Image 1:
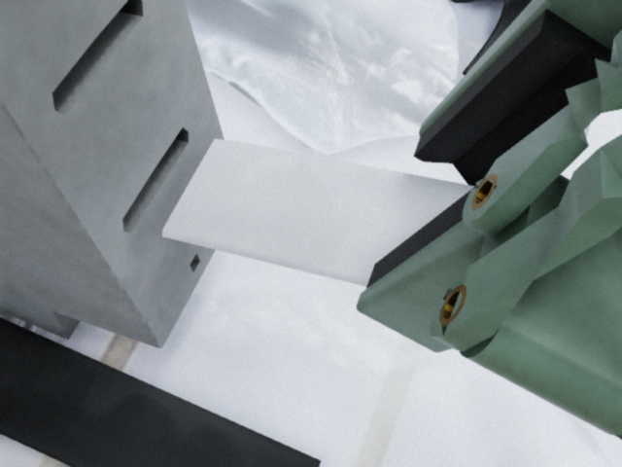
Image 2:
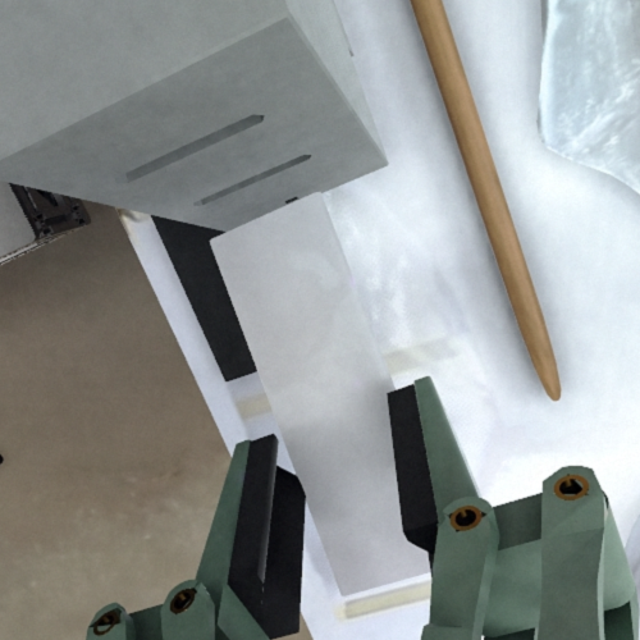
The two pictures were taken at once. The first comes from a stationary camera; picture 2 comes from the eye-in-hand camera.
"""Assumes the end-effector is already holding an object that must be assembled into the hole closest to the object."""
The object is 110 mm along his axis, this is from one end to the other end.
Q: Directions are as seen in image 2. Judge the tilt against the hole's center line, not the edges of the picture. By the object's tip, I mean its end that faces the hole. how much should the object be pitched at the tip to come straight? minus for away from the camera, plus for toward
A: +2.8°
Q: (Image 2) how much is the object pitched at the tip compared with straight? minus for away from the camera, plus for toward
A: -2.8°
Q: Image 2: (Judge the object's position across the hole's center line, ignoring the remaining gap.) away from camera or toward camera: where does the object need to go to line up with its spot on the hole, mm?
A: away from camera, 0.8 mm
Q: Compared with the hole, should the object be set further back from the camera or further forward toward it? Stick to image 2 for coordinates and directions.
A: Further back
